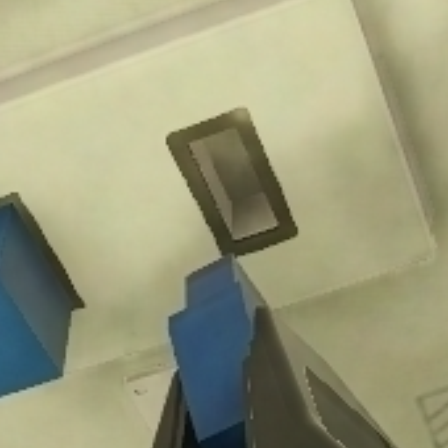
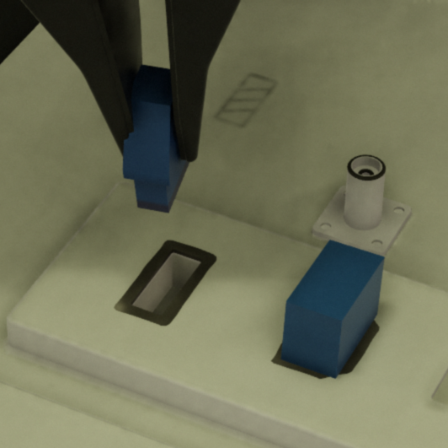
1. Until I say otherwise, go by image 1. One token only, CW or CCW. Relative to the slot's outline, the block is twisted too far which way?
CCW
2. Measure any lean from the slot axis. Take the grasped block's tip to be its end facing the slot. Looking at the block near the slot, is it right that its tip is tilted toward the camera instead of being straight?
No
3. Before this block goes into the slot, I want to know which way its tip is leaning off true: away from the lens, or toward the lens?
Away from the lens
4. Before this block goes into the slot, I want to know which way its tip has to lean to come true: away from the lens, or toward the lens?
Toward the lens
